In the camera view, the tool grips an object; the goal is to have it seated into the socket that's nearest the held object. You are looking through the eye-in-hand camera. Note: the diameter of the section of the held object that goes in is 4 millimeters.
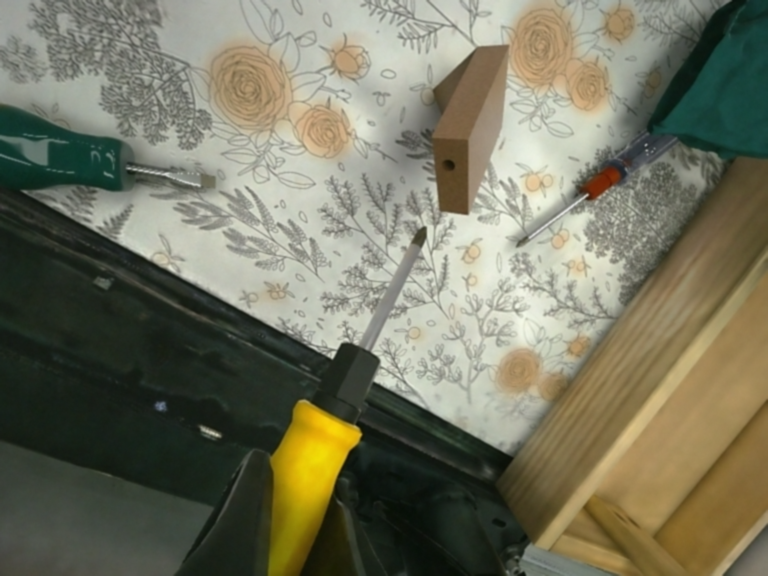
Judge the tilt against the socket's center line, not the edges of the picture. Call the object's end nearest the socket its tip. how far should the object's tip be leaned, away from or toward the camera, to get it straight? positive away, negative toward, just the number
+3°

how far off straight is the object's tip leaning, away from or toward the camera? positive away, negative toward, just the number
-3°

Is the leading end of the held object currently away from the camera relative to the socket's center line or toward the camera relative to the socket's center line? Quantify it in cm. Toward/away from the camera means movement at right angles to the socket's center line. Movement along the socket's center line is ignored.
Away, 0.01 cm

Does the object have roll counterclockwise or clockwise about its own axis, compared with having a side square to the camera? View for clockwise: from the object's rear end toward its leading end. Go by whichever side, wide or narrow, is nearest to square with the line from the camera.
Counterclockwise

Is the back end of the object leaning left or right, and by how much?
Left, 2°
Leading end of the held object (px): (425, 226)
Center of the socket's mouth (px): (448, 165)
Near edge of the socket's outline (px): (450, 160)
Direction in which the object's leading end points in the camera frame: [0.43, -0.83, 0.37]
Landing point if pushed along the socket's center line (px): (452, 167)
